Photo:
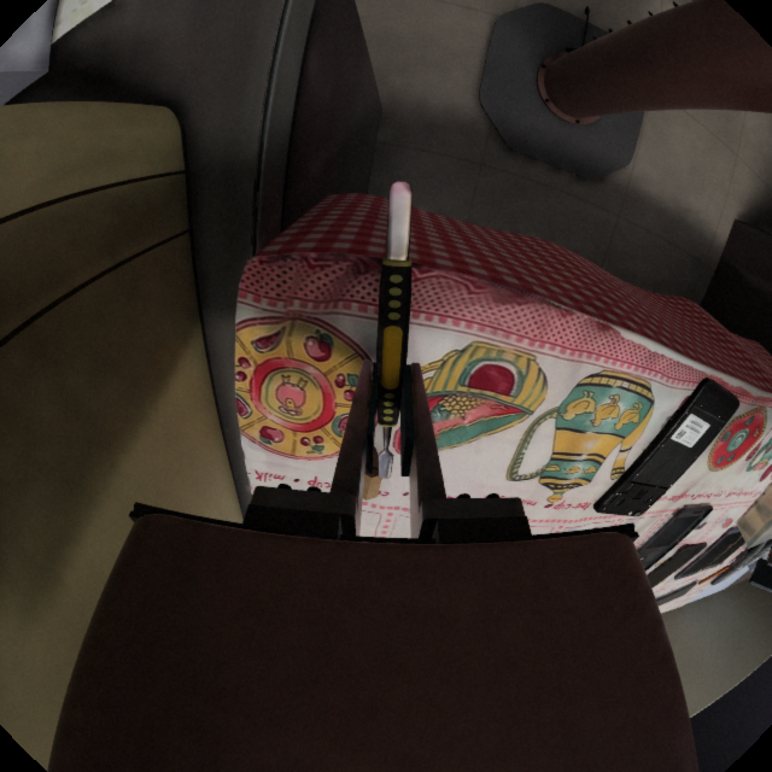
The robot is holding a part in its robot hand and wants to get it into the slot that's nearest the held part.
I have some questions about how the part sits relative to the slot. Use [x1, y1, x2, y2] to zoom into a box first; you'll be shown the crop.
[320, 400, 450, 530]
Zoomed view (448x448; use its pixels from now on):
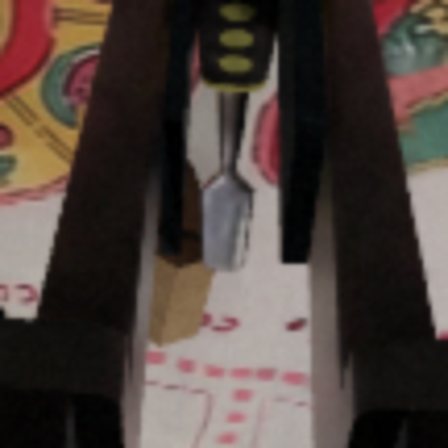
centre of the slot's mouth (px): (180, 234)
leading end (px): (222, 270)
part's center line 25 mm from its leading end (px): (228, 175)
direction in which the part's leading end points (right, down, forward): [-0.04, 0.76, 0.64]
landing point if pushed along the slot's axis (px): (221, 274)
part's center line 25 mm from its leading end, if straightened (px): (251, 167)
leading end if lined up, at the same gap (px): (181, 230)
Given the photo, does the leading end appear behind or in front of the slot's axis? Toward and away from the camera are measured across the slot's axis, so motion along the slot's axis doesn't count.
in front
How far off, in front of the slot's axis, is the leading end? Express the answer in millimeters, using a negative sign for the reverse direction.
6.4
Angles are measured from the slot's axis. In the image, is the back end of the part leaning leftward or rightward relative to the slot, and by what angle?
Leftward, 7.0°
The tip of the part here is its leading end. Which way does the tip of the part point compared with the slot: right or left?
Right
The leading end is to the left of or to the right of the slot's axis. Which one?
right
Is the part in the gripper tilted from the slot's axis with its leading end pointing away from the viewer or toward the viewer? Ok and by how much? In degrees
5.9° away
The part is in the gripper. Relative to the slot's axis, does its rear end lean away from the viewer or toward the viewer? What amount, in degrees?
5.9° toward
